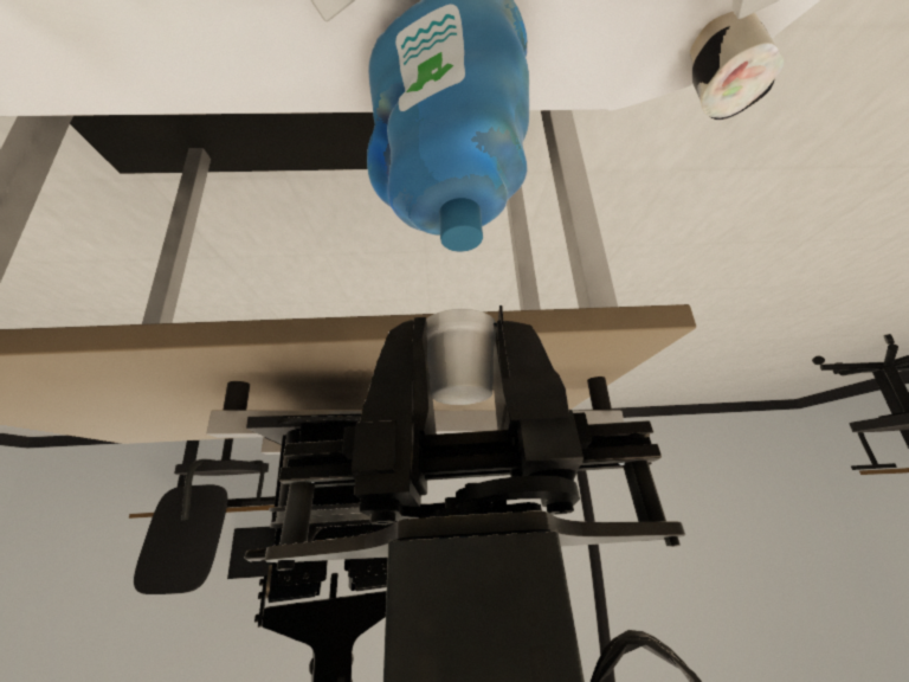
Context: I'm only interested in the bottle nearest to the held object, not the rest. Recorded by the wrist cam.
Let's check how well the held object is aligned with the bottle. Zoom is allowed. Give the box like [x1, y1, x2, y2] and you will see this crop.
[290, 160, 540, 410]
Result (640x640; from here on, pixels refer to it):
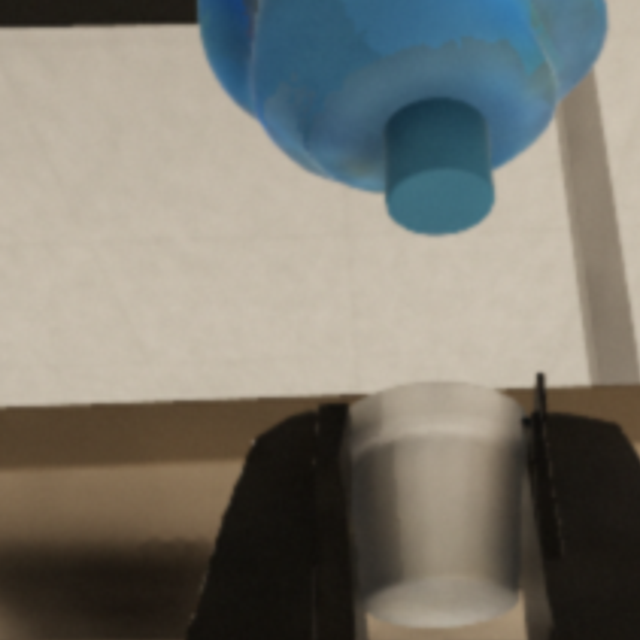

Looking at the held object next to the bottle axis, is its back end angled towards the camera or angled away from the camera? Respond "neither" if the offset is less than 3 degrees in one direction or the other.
Towards

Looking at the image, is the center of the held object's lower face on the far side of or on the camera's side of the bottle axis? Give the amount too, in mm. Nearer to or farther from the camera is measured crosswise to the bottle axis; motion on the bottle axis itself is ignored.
Far side, 2 mm

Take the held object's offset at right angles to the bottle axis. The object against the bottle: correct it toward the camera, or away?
toward the camera

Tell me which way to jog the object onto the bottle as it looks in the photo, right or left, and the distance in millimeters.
Right, 3 millimeters

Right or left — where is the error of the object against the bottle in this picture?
Left
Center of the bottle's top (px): (440, 205)
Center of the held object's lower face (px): (432, 428)
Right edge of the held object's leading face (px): (529, 422)
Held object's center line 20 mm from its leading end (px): (439, 574)
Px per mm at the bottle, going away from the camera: 4.3
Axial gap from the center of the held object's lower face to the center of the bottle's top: 33 mm
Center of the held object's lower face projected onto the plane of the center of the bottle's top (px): (419, 214)
